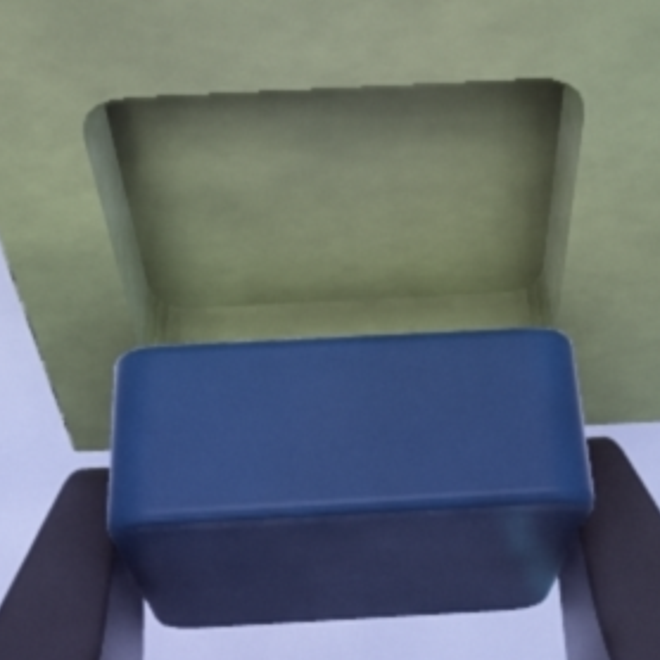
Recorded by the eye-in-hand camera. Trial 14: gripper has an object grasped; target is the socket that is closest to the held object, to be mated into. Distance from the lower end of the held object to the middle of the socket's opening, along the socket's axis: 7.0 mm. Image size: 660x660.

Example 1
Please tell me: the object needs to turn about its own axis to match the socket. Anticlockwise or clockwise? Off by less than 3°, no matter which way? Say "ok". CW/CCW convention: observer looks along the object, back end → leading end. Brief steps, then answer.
Across its leading end, its midline runs from [139, 425] to [549, 404]
Matched to the socket, that would run from [140, 426] to [550, 402]
So it's rolled about 1° clockwise
Answer: ok
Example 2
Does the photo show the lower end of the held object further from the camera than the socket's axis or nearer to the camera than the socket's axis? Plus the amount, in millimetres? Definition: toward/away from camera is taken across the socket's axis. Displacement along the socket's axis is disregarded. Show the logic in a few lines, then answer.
Leading end at [346, 414], socket at [342, 246]
Gap along the axis ≈ 7.0 mm
Pushed straight in, it lands at [343, 339]
Its miss has a component of 92.2 px further from the camera
Scale that way ≈ 7.59 px/mm
Offset = 92.2 / 7.59 = 12.1 mm
Answer: further, 12.1 mm
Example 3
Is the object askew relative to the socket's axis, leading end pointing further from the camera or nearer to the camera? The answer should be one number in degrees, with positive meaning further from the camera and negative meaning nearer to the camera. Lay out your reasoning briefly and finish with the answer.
Leading end at [346, 414]
10 mm back along its center line: [351, 545]
If it were straight, that would be at [350, 536]
The difference has a component of 12.2 px further from the camera
At about 6.29 px/mm, that's 12.2 / 6.29 = 1.9 mm
Its back end leans asin(1.9 / 10) = 11° that way, so its leading end points nearer to the camera
Answer: -11
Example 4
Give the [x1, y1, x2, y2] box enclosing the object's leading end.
[107, 321, 577, 487]
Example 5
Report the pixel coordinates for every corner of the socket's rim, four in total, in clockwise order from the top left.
[73, 99], [589, 76], [551, 360], [147, 381]
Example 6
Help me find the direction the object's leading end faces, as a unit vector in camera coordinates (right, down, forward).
[-0.06, -0.84, 0.54]
